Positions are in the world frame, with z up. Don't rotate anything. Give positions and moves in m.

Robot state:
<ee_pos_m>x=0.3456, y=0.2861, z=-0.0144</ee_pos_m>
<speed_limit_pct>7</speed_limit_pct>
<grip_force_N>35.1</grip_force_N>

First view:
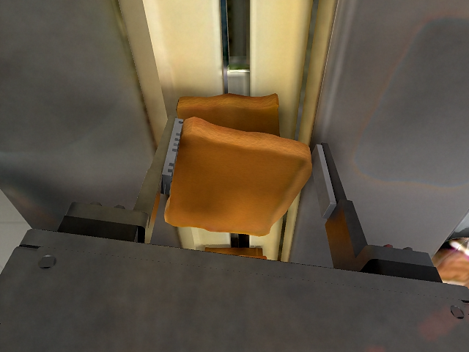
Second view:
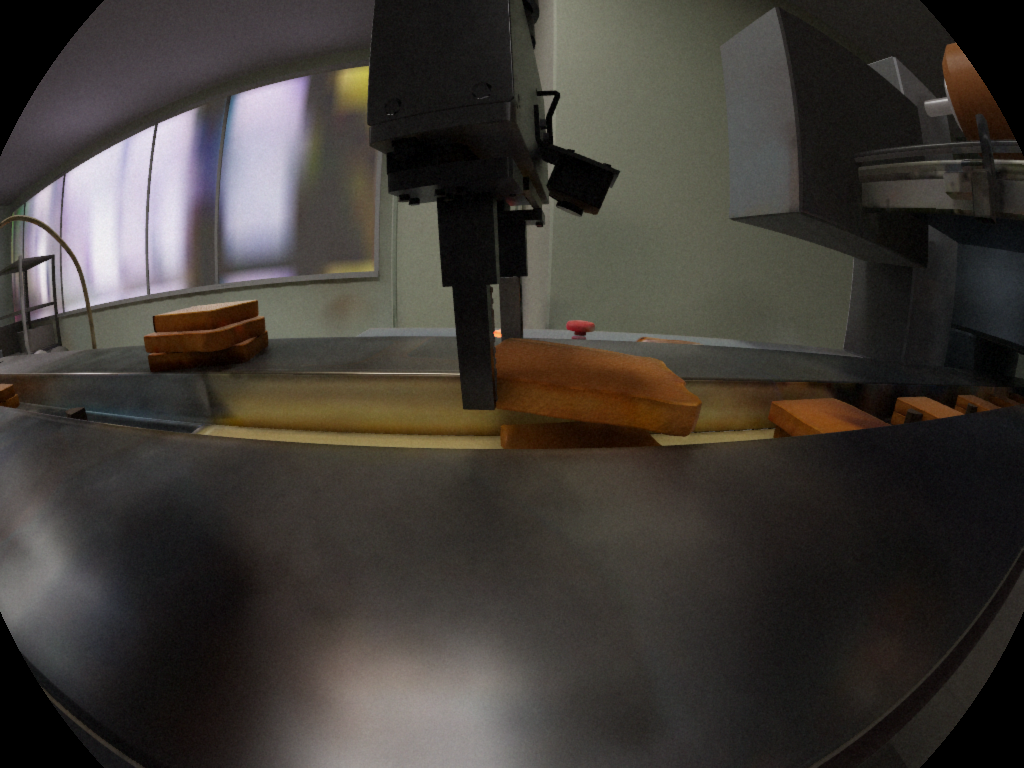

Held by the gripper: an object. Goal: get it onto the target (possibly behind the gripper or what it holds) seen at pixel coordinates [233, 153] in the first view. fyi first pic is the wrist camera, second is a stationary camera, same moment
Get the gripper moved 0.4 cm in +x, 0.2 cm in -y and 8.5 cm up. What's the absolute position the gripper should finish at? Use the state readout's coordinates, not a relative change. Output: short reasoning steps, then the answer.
Now at x=0.3456, y=0.2861, z=-0.0144
Move by x=0.0040, y=-0.0020, z=0.0850
x: 0.3456 + 0.0040 = 0.3496
y: 0.2861 - 0.0020 = 0.2841
z: -0.0144 + 0.0850 = 0.0706
=> x=0.3496, y=0.2841, z=0.0706
